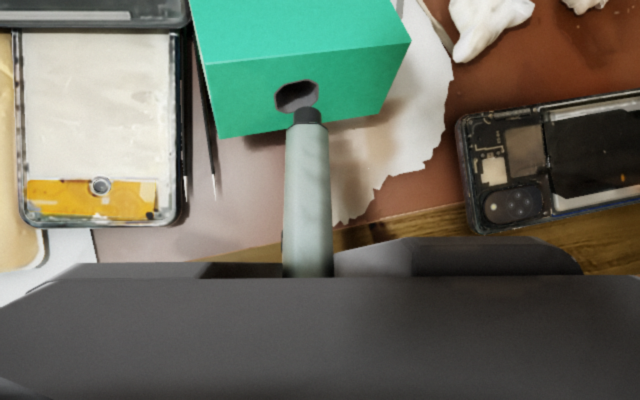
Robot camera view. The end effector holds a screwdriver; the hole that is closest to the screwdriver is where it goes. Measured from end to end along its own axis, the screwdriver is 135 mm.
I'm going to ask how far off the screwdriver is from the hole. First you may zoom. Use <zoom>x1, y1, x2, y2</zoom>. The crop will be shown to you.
<zoom>180, 20, 420, 260</zoom>
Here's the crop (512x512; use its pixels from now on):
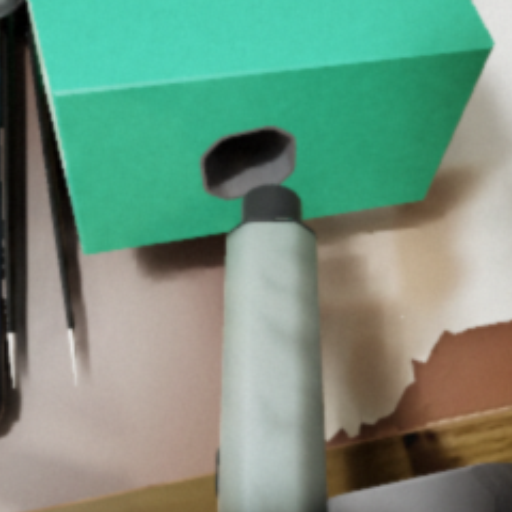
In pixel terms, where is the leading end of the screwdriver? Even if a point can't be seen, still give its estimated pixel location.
(271,202)
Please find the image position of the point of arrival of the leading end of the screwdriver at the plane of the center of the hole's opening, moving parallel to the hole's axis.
(255,155)
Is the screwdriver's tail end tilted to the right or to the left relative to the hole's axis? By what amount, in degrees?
left, 14 degrees
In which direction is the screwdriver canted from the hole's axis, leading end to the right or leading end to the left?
right
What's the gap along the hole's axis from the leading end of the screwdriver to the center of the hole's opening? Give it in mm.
11.8 mm
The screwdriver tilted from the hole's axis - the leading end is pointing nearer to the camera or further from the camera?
further
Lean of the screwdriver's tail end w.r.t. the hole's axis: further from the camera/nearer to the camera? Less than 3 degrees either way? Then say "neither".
nearer
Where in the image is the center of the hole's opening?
(249,164)
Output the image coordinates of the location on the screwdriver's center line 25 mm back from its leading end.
(272,308)
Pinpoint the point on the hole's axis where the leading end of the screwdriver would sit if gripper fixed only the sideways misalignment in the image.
(265,211)
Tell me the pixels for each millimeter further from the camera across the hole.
3.2
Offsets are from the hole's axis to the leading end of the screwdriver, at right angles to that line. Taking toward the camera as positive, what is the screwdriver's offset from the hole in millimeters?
2.2 mm
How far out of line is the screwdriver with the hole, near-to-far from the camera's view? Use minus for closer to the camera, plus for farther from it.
-2.2 mm
